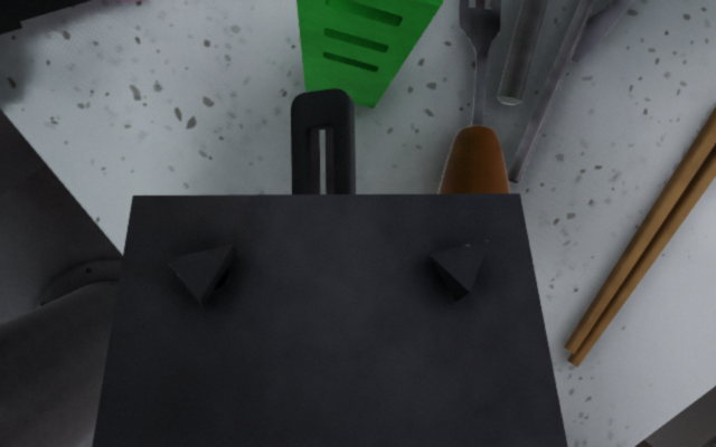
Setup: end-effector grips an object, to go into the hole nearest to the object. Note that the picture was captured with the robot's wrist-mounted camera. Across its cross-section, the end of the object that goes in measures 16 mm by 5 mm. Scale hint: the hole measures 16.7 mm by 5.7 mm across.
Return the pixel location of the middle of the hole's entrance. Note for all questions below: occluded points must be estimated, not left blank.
[356, 40]
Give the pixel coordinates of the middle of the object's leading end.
[322, 92]
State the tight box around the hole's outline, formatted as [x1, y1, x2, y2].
[323, 27, 389, 53]
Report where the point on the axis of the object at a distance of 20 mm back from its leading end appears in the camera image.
[323, 172]
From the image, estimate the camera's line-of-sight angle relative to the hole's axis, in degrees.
70°
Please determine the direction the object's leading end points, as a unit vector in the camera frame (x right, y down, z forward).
[-0.02, -1.00, 0.00]
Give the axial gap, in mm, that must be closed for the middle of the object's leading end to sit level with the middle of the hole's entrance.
15.4 mm
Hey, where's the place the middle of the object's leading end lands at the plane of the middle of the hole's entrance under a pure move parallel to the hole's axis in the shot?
[336, 31]
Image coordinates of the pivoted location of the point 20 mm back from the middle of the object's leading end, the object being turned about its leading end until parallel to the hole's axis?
[303, 170]
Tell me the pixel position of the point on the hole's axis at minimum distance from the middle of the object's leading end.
[341, 99]
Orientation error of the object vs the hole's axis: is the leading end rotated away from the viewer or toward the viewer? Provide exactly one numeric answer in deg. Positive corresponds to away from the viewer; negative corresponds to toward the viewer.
4
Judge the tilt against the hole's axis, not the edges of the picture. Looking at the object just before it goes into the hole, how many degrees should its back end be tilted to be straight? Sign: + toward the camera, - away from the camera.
-4°
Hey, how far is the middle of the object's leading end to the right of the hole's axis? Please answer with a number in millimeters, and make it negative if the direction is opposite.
-5.3
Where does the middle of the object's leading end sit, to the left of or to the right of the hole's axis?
Left
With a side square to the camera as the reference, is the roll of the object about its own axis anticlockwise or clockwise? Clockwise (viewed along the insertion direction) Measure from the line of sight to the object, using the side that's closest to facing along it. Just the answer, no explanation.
Anticlockwise
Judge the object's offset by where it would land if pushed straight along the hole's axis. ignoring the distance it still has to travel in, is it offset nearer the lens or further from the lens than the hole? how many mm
nearer the lens, 2.3 mm
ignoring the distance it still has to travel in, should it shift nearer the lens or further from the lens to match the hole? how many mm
further from the lens, 2.3 mm
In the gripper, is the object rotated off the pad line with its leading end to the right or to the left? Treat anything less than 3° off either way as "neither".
neither
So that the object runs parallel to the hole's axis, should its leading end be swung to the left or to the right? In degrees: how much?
Right, 14°
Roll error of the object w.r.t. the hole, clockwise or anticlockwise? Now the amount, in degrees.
Anticlockwise, 26°
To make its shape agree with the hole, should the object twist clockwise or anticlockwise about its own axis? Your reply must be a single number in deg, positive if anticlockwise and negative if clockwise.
-26
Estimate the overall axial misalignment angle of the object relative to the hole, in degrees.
15°
